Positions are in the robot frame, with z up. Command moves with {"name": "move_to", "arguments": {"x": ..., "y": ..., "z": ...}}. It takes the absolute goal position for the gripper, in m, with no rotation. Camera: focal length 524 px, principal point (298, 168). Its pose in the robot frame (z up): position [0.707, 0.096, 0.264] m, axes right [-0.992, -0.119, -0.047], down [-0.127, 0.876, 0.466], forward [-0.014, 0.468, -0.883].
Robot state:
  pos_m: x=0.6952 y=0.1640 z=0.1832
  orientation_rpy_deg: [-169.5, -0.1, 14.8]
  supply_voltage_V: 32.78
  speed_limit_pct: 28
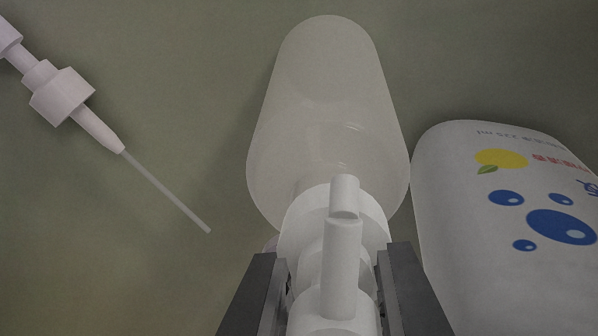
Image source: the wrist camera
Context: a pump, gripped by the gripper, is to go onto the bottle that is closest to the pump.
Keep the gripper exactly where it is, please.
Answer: {"name": "move_to", "arguments": {"x": 0.6952, "y": 0.1640, "z": 0.1832}}
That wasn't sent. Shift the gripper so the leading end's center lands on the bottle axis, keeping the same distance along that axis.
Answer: {"name": "move_to", "arguments": {"x": 0.6972, "y": 0.1626, "z": 0.1832}}
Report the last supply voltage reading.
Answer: 32.78 V
